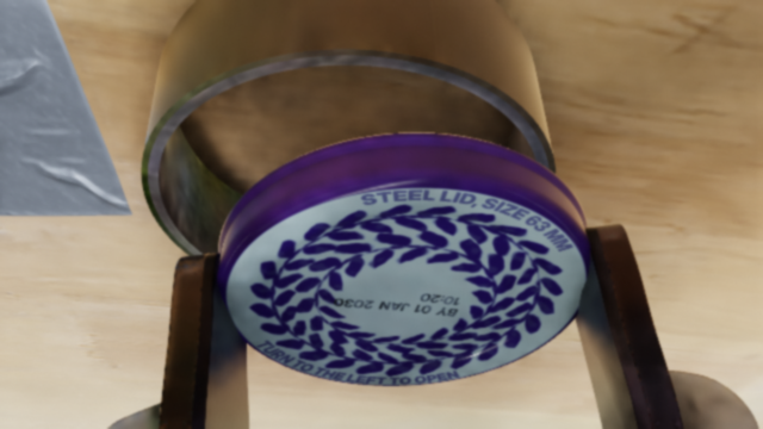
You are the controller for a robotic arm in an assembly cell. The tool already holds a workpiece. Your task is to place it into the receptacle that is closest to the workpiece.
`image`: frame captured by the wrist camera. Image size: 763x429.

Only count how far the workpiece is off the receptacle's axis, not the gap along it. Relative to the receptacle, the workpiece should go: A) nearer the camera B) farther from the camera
B

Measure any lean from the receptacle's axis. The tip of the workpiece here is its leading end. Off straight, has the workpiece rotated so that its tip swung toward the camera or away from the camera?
Away from the camera

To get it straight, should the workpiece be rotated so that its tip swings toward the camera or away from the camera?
Toward the camera

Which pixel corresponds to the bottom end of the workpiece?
(403, 262)

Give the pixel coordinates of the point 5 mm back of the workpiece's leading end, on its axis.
(404, 285)

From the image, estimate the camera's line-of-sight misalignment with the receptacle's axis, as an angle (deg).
54°

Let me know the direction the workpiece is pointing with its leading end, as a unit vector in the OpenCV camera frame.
[-0.04, -0.77, 0.64]

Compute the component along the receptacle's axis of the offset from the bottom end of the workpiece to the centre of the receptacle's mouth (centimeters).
1.7 cm

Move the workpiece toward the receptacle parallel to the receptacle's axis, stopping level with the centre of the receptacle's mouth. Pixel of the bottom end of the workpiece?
(399, 188)

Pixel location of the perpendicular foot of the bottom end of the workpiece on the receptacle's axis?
(351, 279)
